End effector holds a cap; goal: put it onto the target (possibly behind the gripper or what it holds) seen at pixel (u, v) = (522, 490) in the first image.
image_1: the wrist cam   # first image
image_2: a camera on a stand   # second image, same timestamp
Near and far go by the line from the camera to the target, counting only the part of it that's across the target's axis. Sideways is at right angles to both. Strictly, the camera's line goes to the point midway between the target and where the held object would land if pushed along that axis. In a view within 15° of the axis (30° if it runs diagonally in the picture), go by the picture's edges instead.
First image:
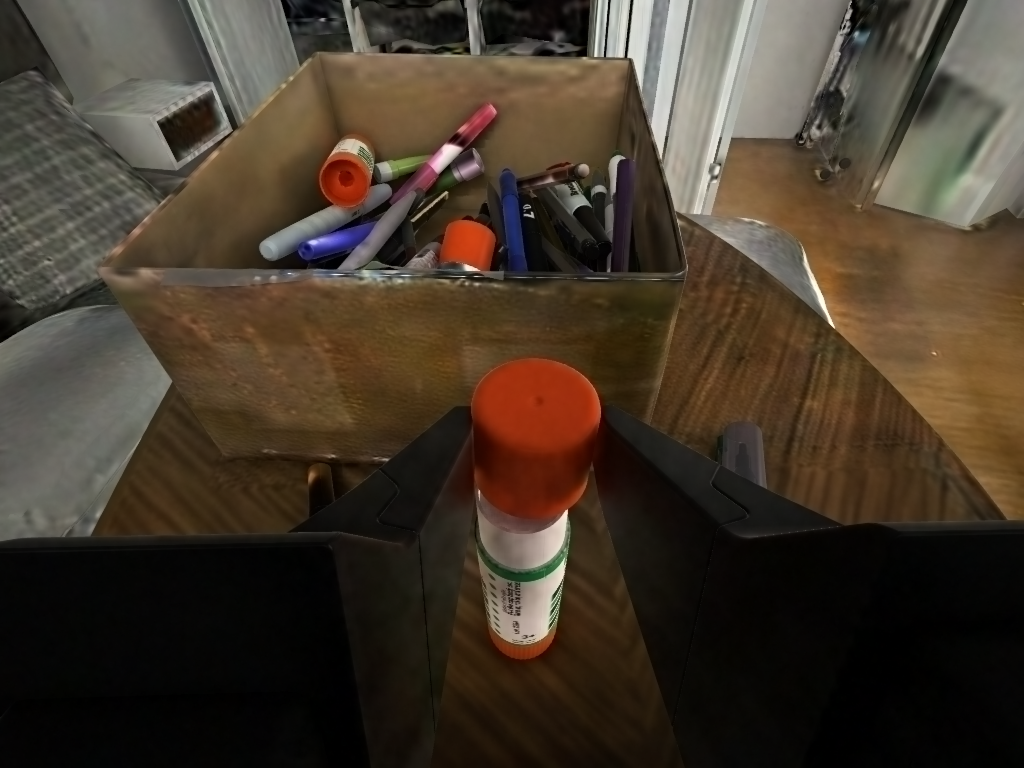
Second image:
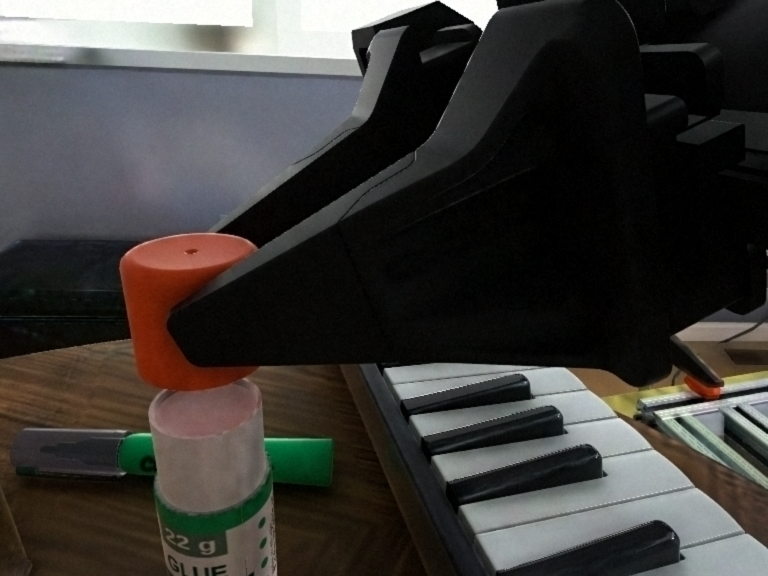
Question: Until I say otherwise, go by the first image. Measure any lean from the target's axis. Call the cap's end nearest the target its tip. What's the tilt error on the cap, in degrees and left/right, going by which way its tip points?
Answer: 2° left

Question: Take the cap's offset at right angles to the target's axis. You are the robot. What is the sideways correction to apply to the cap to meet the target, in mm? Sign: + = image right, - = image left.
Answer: -1.9 mm

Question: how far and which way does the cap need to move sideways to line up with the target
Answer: 1.9 mm left

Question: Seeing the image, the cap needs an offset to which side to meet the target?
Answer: The left
